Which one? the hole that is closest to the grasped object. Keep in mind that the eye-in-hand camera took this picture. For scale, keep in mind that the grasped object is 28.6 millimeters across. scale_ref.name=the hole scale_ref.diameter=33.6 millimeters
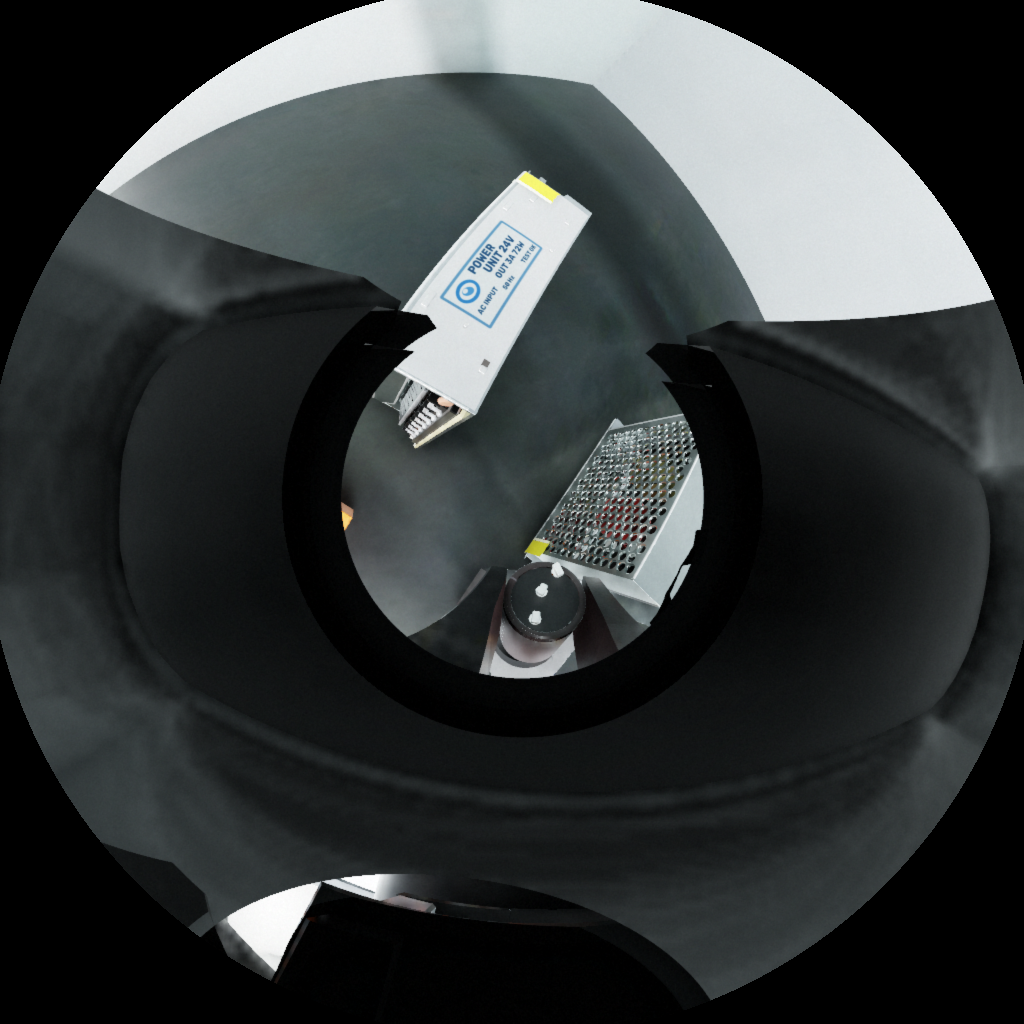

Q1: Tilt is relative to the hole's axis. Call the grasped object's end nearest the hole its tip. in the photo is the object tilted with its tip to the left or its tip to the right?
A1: left
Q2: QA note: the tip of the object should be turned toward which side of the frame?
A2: Right
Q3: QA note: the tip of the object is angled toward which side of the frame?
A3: Left
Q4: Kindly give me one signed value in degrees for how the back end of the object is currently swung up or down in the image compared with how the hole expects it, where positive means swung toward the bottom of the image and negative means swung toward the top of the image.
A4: -25°
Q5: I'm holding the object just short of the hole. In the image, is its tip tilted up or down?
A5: Down
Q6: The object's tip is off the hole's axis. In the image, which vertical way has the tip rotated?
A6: Down
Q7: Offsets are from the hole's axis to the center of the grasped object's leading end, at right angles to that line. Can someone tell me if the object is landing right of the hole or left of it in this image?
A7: It's landing right of it.
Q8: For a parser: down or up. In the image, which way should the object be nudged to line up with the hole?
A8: down
